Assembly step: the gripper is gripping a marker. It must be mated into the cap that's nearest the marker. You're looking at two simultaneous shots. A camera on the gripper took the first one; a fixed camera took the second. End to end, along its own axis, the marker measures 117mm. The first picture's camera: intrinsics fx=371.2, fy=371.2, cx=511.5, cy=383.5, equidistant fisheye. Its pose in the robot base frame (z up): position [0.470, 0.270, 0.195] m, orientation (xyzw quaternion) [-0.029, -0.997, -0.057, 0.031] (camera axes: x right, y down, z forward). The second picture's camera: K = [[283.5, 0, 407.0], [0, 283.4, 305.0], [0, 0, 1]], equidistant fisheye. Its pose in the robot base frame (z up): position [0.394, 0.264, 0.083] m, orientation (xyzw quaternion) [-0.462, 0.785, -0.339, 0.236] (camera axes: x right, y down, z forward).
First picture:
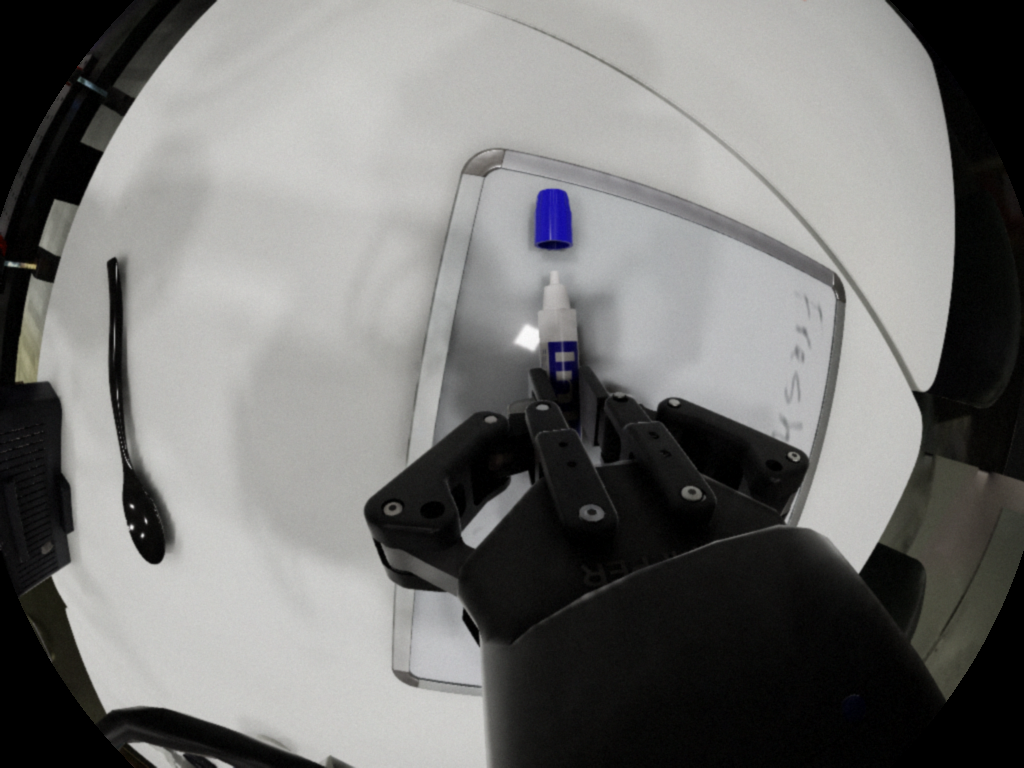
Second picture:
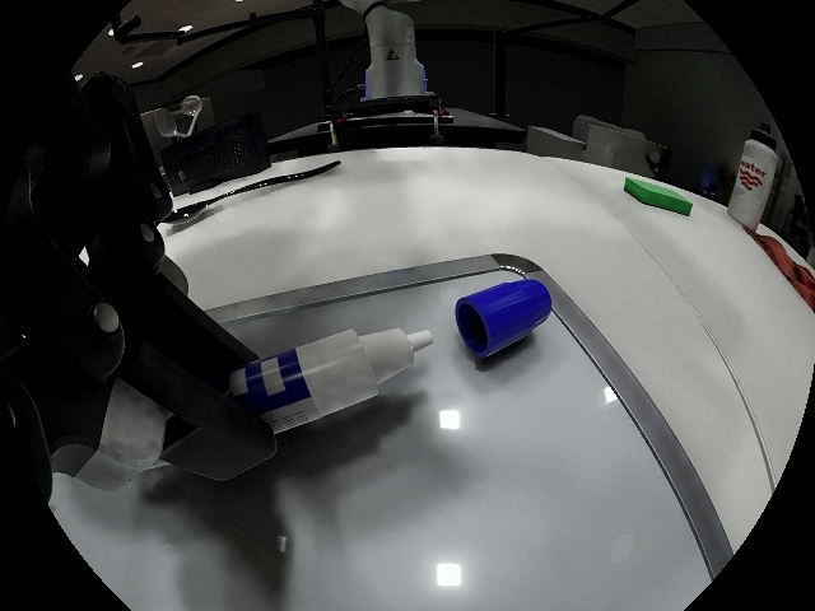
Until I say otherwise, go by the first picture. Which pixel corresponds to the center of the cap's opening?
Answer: [553, 245]
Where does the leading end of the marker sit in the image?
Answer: [554, 271]
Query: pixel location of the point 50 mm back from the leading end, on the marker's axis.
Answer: [560, 380]
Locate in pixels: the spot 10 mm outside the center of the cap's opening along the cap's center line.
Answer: [553, 265]
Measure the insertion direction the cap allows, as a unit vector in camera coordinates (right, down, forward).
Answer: [0.00, -0.99, -0.12]
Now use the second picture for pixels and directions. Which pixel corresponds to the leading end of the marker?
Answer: [428, 336]
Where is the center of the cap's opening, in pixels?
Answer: [471, 328]
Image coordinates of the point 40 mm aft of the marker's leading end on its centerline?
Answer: [281, 391]
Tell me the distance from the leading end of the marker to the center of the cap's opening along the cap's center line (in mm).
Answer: 13.7 mm
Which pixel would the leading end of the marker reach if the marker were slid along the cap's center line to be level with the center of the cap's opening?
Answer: [472, 319]
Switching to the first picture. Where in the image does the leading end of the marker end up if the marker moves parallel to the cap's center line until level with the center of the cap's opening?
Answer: [553, 243]
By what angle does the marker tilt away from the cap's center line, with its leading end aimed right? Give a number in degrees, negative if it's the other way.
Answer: -3
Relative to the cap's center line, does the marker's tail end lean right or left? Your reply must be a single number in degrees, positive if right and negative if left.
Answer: 3
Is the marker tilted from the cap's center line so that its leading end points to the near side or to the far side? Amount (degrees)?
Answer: far side, 2°
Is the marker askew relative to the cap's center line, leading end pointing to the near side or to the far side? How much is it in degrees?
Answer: far side, 2°
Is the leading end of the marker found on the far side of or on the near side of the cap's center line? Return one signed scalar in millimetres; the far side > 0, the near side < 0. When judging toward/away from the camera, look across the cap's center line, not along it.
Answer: -3.1
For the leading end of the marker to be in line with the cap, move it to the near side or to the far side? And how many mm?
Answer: far side, 3.1 mm
